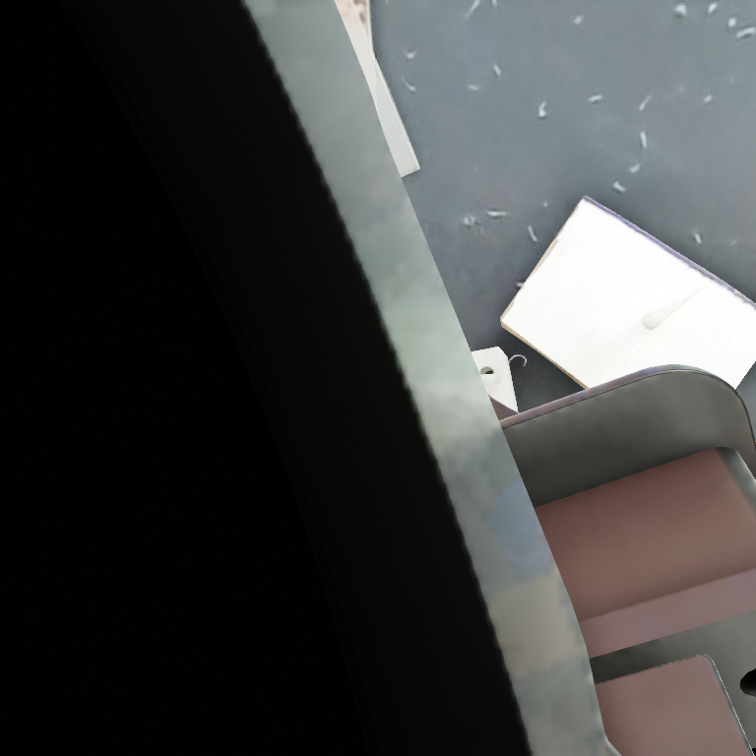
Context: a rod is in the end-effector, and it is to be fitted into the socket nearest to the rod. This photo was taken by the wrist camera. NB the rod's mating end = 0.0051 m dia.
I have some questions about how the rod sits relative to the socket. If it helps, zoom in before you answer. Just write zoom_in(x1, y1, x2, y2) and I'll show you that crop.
zoom_in(440, 340, 540, 440)
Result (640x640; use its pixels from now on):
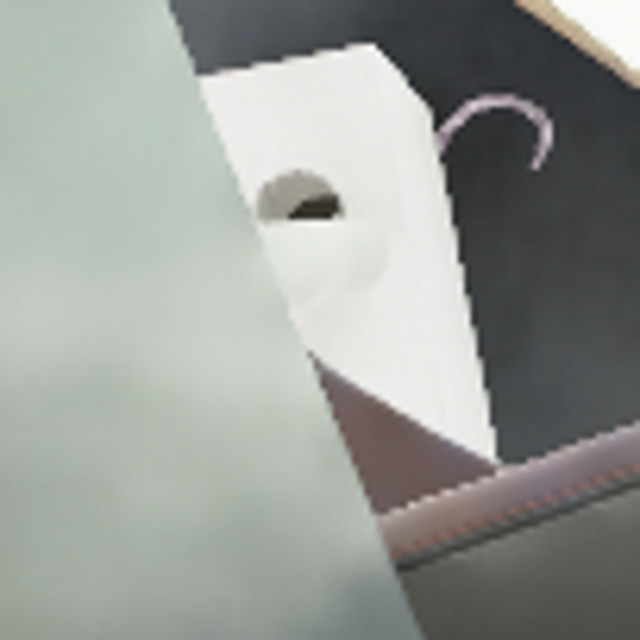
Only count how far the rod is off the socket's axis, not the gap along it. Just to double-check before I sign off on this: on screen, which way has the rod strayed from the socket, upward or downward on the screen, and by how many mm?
Downward, 3 mm
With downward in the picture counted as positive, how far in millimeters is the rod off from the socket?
+3 mm
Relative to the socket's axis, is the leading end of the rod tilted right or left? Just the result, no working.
left
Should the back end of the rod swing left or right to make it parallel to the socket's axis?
left
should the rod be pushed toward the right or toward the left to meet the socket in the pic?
toward the left
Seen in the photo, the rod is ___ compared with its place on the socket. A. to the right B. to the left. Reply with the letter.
A
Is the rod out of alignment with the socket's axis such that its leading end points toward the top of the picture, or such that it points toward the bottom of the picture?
up
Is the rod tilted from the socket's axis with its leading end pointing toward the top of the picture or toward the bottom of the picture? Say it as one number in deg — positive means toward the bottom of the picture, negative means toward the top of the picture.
-5.9
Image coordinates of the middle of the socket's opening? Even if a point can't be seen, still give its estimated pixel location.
(297, 217)
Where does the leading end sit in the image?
(350, 255)
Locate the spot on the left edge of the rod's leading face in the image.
(312, 256)
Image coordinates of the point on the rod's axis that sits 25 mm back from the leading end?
(321, 262)
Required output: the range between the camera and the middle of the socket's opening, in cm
36.0 cm
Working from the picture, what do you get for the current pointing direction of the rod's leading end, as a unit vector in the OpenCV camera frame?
[0.21, -0.02, 0.98]
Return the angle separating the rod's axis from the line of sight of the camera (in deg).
4.2
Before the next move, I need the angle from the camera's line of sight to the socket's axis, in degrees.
8.4
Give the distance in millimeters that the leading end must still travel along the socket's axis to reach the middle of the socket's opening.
Unclear when looking along the axis: probably 0 to 24 mm. A side view would settle it.
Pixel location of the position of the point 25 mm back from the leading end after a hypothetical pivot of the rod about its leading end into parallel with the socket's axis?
(308, 221)
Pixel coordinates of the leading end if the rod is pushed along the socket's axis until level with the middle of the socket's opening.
(351, 255)
